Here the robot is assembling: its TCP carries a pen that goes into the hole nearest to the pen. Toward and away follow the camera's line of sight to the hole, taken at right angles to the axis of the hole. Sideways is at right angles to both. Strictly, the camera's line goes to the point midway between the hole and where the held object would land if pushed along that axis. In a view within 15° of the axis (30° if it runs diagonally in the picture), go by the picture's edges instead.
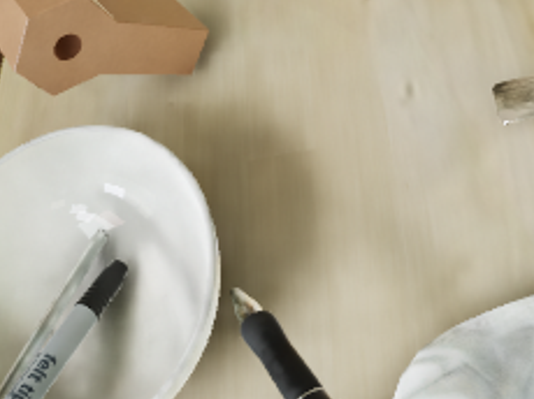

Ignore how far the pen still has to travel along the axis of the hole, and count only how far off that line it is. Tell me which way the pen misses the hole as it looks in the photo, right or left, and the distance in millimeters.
Left, 6.9 millimeters
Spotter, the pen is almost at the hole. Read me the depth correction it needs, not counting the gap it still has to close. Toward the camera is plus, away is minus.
+2.1 mm
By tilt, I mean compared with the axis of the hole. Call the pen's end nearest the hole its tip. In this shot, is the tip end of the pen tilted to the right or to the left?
It's tilted to the right.
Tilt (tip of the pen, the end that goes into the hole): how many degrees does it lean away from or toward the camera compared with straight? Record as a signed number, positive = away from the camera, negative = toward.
5°
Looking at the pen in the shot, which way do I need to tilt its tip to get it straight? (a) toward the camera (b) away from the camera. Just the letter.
a
